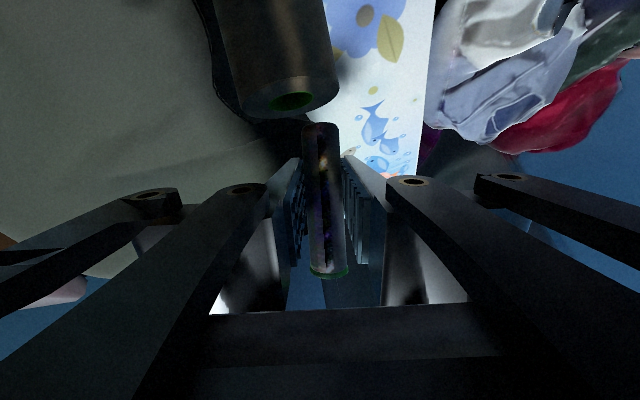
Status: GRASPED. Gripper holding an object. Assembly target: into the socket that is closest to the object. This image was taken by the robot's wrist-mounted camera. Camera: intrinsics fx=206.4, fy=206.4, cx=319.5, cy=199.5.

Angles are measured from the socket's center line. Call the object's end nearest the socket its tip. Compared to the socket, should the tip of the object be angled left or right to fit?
Left.
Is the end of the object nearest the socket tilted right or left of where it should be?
right
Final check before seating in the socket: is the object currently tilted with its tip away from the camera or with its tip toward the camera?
It is tilted with its tip 4° away from the camera.
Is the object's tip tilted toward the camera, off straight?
No.
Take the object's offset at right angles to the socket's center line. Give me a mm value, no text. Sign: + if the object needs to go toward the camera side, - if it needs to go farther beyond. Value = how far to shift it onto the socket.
4.7
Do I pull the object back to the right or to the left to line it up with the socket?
left
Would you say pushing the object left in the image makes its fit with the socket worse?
No
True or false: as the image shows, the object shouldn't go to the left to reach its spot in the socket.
False
